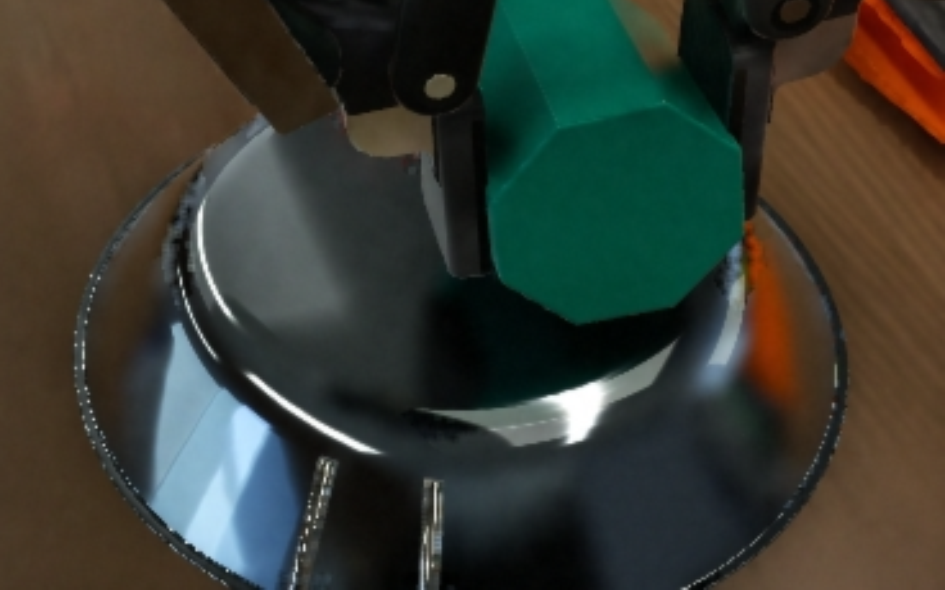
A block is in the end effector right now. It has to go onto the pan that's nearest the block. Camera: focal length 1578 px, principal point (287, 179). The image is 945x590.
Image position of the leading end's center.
(590, 240)
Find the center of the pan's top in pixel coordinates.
(458, 216)
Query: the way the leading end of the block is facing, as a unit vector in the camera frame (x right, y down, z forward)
[0.14, 0.81, 0.57]
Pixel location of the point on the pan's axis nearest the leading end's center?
(459, 197)
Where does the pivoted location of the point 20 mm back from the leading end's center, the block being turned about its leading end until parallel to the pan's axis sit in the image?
(601, 145)
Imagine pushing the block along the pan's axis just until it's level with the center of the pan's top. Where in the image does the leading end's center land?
(588, 260)
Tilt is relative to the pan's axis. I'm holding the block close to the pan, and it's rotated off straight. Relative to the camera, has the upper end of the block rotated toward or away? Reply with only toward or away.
away
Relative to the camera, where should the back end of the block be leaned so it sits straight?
Toward the camera
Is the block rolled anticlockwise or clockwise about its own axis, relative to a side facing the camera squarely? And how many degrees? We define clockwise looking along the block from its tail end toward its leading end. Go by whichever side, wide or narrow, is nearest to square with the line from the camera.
14 degrees anticlockwise
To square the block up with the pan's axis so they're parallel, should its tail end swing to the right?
Yes
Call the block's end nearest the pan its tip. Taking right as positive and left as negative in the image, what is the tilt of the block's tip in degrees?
6°
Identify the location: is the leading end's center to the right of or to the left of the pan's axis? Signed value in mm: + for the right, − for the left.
+22.0
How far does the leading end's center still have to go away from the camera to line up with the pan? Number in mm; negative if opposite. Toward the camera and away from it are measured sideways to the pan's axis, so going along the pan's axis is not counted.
+8.3
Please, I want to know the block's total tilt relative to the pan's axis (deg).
8
